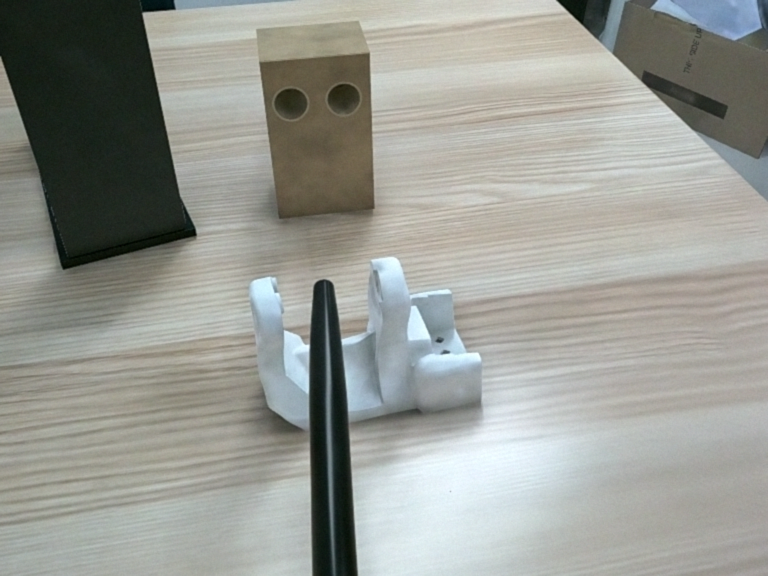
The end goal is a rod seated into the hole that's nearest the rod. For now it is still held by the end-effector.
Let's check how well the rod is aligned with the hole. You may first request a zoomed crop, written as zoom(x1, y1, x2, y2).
zoom(100, 0, 550, 450)
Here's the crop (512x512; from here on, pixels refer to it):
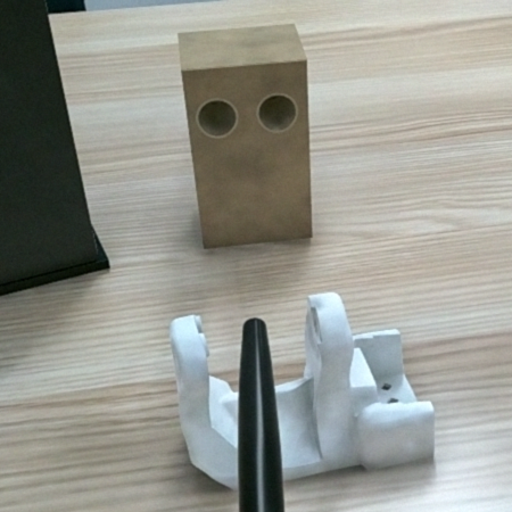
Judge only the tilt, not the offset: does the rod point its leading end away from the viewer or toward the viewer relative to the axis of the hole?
toward
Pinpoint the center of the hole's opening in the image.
(217, 118)
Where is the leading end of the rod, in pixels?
(254, 322)
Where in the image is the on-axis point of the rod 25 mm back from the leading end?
(257, 386)
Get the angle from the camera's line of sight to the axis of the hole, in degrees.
26°
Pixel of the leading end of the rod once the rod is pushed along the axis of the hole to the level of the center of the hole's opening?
(222, 118)
